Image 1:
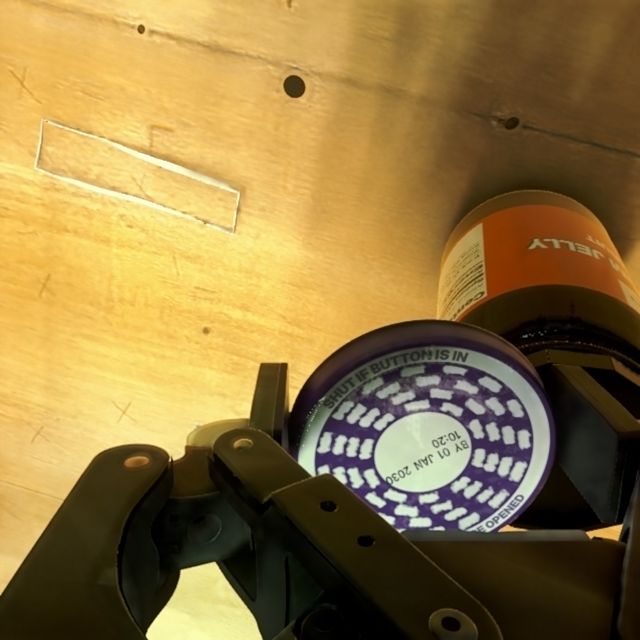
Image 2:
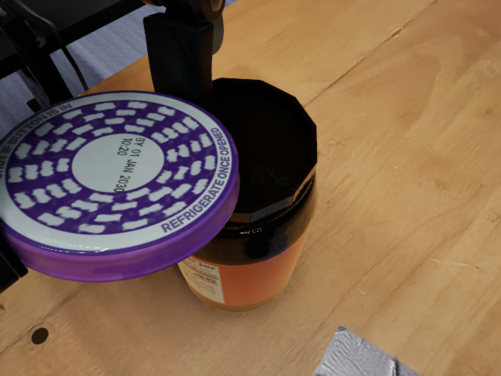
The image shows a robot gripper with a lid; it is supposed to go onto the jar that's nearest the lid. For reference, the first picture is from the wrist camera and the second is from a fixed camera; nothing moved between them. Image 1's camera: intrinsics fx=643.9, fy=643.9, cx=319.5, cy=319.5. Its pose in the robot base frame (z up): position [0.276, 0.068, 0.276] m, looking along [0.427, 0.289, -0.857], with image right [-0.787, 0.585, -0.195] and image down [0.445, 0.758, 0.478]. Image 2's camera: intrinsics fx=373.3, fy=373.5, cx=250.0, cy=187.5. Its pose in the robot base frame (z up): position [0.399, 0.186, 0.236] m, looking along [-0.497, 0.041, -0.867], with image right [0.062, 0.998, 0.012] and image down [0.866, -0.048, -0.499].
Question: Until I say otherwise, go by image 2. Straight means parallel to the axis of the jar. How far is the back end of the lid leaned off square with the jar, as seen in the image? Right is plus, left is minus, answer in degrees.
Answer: 8°
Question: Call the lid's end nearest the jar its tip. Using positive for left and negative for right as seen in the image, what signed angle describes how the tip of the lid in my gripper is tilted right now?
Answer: 8°
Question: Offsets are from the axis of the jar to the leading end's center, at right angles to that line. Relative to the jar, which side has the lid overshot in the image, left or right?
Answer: Left
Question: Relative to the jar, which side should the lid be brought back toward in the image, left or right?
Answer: Right
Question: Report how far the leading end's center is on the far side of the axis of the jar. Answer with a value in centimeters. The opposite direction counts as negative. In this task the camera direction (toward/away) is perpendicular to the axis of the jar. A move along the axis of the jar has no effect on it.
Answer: -1.60
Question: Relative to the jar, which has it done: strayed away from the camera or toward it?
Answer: toward
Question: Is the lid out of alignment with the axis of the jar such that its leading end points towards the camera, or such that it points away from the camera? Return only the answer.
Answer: Towards
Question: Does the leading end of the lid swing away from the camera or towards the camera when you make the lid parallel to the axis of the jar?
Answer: Away
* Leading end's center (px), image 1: (417, 436)
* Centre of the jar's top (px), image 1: (558, 455)
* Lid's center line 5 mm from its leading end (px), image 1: (421, 448)
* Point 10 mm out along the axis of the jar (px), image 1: (563, 480)
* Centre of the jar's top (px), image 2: (233, 137)
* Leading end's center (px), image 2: (123, 178)
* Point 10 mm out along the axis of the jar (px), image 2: (232, 119)
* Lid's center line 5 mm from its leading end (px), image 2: (120, 166)
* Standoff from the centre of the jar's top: 1.40 cm
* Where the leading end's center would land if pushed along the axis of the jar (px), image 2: (135, 201)
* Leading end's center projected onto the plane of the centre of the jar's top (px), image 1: (421, 404)
